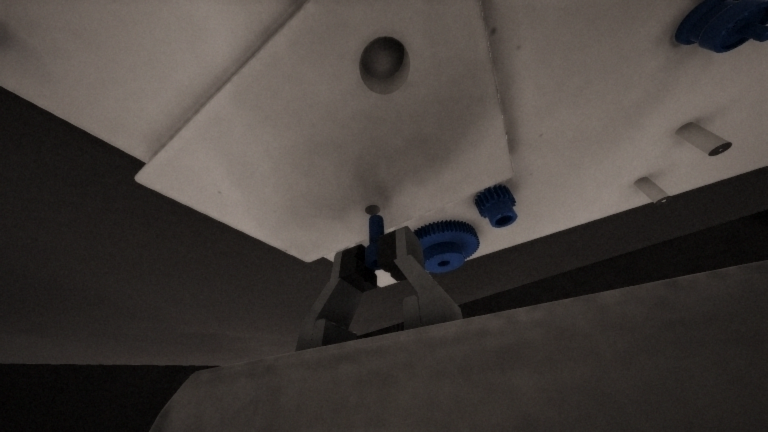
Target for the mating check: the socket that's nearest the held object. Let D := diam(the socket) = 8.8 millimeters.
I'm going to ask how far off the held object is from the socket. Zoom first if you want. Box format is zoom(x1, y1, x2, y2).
zoom(330, 170, 430, 270)
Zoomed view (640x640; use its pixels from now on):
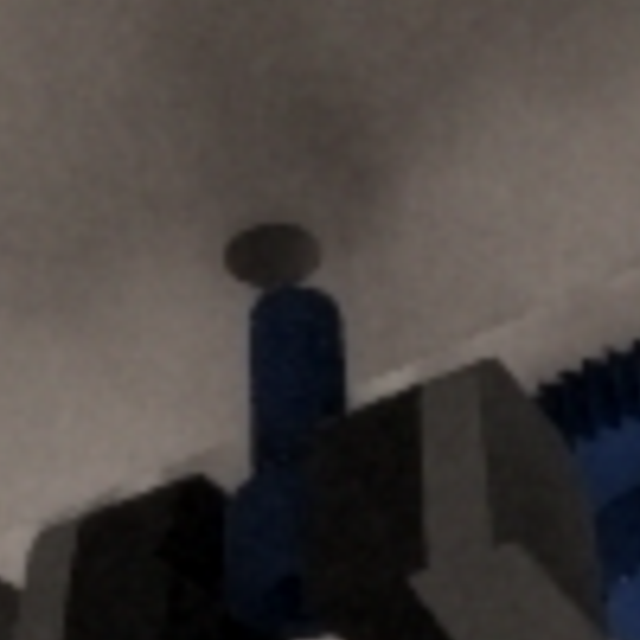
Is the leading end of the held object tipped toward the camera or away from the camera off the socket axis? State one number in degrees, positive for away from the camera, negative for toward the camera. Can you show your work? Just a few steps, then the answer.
If it were straight, the held object would be seen about 52° from end-on
It's seen about 48° from end-on
Its tail end leans 52 - 48 = 4° toward the camera, so its leading end points away from the camera
So: 4
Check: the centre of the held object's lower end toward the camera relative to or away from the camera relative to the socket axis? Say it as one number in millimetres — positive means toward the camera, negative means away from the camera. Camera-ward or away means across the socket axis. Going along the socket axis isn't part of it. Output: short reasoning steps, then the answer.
Leading end at (295, 315), socket at (273, 257)
Gap along the axis ≈ 6.8 mm
Pushed straight in, it lands at (291, 257)
Its miss has a component of 0.3 px away from the camera
Scale that way ≈ 7.09 px/mm
Offset = 0.3 / 7.09 = 0.0 mm
So: 0.0
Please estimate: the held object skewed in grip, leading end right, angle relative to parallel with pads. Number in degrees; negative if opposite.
-3
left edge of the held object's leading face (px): (249, 318)
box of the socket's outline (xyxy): [224, 225, 322, 288]
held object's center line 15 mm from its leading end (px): (303, 451)
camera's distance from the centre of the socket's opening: 13.1 cm
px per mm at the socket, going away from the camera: 7.1
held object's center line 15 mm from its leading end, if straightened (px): (306, 459)
